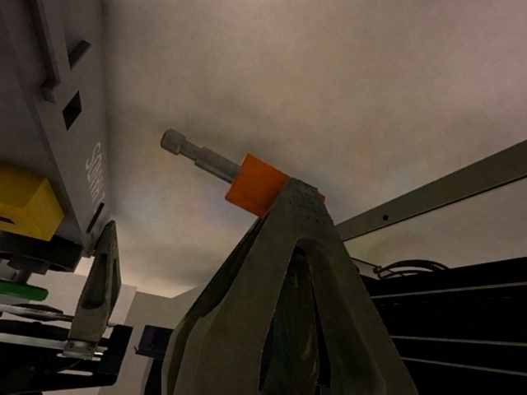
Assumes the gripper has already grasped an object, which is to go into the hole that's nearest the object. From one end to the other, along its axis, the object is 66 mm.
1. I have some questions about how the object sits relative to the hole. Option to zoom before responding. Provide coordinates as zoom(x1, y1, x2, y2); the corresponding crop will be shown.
zoom(50, 0, 280, 230)
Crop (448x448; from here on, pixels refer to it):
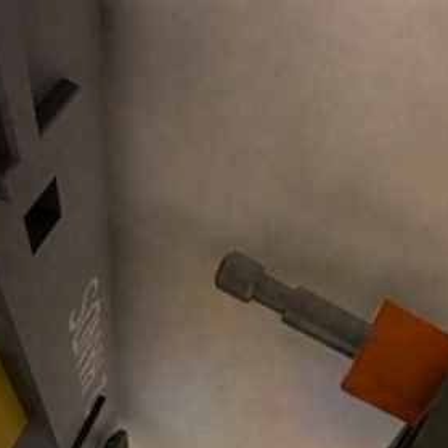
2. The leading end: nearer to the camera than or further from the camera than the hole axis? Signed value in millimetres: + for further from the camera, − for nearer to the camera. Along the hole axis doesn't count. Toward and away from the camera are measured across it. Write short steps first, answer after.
Leading end at (224, 267), hole at (43, 216)
Gap along the axis ≈ 26.4 mm
Pushed straight in, it lands at (61, 200)
Its miss has a component of 11.3 px further from the camera
Scale that way ≈ 2.55 px/mm
Offset = 11.3 / 2.55 = 4.4 mm
Final answer: +4.4
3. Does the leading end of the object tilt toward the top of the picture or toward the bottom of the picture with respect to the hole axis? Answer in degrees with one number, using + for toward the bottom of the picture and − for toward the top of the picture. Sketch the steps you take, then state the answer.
Leading end at (224, 267)
30 mm back along its center line: (368, 345)
If it were straight, that would be at (372, 328)
The difference has a component of 16.5 px toward the bottom of the picture
At about 5.01 px/mm, that's 16.5 / 5.01 = 3.3 mm
Its tail end leans asin(3.3 / 30) = 6° that way, so its leading end points toward the top of the picture
Final answer: -6
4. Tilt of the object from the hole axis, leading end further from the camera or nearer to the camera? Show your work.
If it were straight, the object would be seen about 87° from end-on
It's seen about 76° from end-on
Its tail end leans 87 - 76 = 11° nearer to the camera, so its leading end points further from the camera
Final answer: further
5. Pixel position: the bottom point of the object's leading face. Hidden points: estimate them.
(213, 286)
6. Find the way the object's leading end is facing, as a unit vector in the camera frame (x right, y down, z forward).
[-0.87, -0.46, -0.19]
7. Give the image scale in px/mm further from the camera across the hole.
2.7
